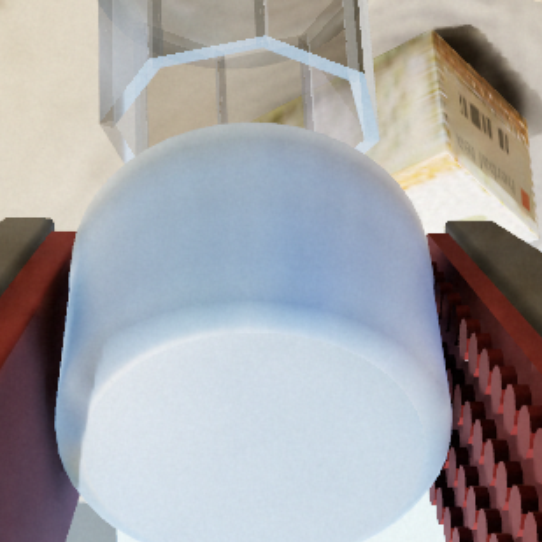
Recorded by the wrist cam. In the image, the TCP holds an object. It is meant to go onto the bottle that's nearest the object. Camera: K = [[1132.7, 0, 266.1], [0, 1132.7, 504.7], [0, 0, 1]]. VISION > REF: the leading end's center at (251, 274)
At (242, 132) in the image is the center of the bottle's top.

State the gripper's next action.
Swing the object's rear end 22.9° farther from the camera, pivoting on its leading end. Then guide it straight on.

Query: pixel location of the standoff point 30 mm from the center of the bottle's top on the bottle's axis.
(256, 430)

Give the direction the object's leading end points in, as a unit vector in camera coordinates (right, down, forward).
[-0.02, -0.77, 0.64]

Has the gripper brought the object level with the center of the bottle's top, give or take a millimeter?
No

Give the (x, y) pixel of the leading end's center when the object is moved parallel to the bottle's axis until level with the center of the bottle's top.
(244, 129)

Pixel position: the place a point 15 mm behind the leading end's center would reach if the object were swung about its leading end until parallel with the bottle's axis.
(258, 430)

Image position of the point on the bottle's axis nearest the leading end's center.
(249, 276)
